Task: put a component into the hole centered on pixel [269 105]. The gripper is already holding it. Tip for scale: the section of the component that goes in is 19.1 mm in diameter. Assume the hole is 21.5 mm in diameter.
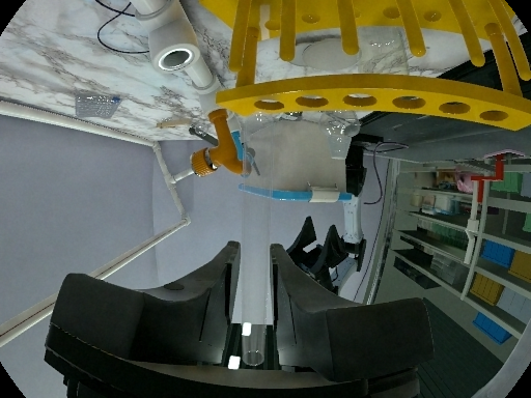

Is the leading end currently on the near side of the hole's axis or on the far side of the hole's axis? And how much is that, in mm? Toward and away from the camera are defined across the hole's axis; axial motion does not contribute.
Unclear from this view: somewhere between 20.0 mm to the near side and 10.0 mm to the near side. I'd look again from closer, or from another side.
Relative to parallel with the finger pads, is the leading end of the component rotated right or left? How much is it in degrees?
0°
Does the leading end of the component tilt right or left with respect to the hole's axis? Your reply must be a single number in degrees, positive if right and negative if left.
-1
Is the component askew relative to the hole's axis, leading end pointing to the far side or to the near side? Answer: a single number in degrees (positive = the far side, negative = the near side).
-1
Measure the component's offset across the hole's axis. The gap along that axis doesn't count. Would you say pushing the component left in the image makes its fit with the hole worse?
Yes
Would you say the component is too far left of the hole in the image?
Yes
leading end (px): (260, 111)
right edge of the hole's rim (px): (284, 106)
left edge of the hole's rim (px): (253, 104)
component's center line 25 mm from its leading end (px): (258, 148)
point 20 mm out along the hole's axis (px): (267, 131)
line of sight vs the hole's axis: 71°
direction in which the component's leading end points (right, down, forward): [0.04, -0.99, -0.11]
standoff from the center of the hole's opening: 9.5 mm
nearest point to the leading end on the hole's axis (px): (268, 117)
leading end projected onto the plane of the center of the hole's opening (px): (261, 98)
